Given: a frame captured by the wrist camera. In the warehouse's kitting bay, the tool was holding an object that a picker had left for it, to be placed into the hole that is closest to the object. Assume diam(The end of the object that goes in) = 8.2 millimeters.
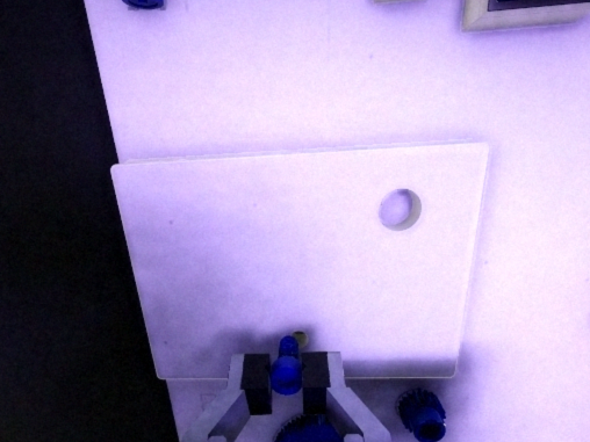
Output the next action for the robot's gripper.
Move the object 4.3 mm right and 4.0 mm away from the camera. Then guide it straight in.
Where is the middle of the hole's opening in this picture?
(298, 339)
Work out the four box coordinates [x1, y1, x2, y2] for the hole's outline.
[289, 331, 308, 347]
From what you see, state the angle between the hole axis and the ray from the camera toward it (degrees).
29°
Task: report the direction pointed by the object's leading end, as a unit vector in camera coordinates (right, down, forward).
[0.05, -0.39, 0.92]
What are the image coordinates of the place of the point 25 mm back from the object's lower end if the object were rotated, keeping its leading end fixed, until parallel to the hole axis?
(285, 376)
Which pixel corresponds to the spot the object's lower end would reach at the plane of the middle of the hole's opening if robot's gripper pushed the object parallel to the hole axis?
(290, 331)
